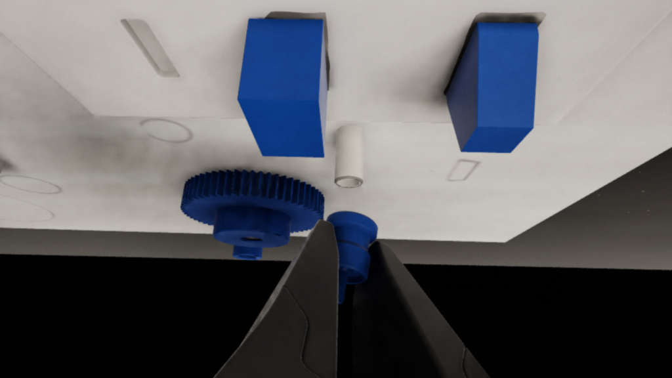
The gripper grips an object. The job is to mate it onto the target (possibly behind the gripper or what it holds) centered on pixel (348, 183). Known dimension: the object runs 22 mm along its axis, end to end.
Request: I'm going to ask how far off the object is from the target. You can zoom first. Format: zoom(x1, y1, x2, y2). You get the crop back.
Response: zoom(270, 150, 430, 310)
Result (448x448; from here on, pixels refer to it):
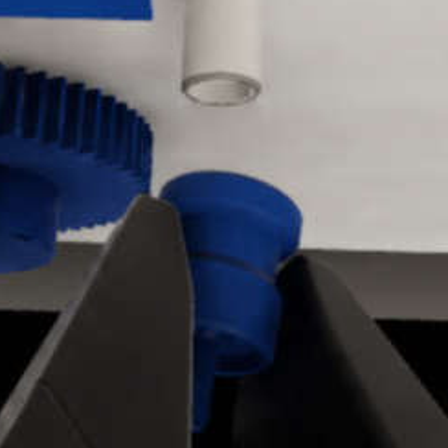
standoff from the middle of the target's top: 13 mm
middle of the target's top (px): (220, 92)
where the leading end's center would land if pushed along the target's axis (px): (233, 87)
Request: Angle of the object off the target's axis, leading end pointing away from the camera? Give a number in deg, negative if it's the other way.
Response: 12
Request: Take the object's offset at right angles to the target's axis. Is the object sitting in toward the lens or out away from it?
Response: in
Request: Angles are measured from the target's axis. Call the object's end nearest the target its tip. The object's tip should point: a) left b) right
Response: a
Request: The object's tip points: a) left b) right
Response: b
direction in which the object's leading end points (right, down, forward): [0.20, -0.83, 0.52]
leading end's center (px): (231, 205)
